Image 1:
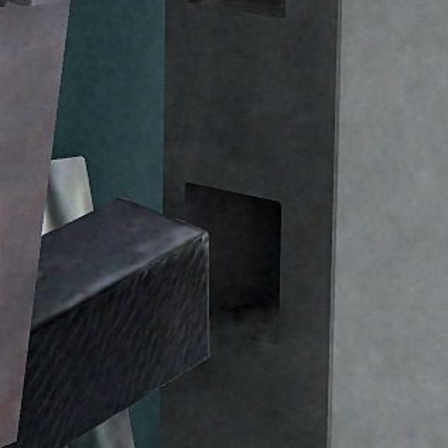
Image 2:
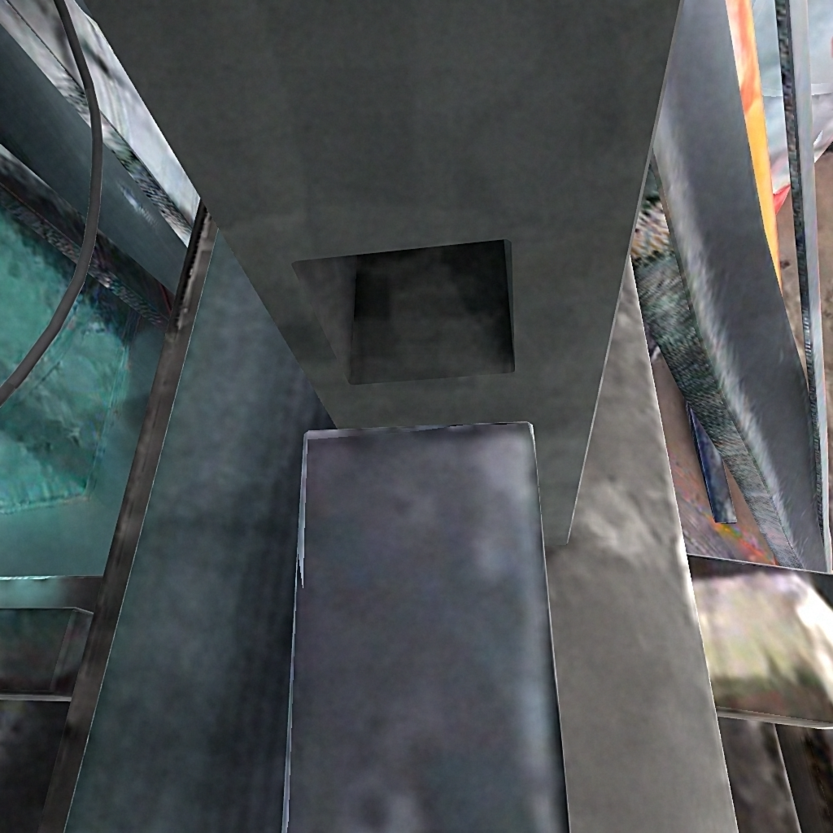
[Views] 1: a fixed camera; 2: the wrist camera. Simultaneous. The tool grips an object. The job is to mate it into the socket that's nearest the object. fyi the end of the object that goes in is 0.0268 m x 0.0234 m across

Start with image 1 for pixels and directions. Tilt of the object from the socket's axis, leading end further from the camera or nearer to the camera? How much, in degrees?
5° nearer
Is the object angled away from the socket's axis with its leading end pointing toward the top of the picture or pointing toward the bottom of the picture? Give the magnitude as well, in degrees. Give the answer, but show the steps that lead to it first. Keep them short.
Leading end at (167, 275)
30 mm back along its center line: (52, 339)
If it were straight, that would be at (51, 304)
The difference has a component of 33.5 px toward the bottom of the picture
At about 5.64 px/mm, that's 33.5 / 5.64 = 5.9 mm
Its back end leans asin(5.9 / 30) = 11° that way, so its leading end points toward the top of the picture
=> 11° up
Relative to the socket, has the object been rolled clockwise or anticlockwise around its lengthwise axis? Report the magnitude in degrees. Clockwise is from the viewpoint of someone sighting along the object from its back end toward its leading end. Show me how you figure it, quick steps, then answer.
Across its leading end, its midline runs from (166, 211) to (168, 338)
Matched to the socket, that would run from (157, 208) to (177, 341)
So it's rolled about 10° clockwise
=> 10° clockwise
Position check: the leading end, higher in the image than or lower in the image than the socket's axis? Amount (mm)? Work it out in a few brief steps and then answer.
Leading end at (167, 275), socket at (231, 263)
Gap along the axis ≈ 17.7 mm
Pushed straight in, it lands at (231, 259)
Its miss has a component of 3.5 px toward the top of the picture
Scale that way ≈ 5.32 px/mm
Offset = 3.5 / 5.32 = 0.7 mm
=> 0.7 mm higher
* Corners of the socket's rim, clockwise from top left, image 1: (184, 181), (281, 202), (278, 345), (182, 322)
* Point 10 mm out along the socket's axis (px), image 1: (195, 272)
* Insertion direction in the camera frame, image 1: [0.61, -0.16, 0.77]
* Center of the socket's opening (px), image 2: (417, 324)
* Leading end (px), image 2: (416, 450)
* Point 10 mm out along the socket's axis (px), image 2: (417, 393)
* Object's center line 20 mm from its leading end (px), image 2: (419, 636)
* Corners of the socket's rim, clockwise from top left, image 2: (289, 261), (511, 238), (515, 372), (349, 385)
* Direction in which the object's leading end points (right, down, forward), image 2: [-0.02, -0.97, 0.25]
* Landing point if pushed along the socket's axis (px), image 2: (416, 321)
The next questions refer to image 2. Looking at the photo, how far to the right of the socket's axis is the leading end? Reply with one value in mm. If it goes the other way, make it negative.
-0.1
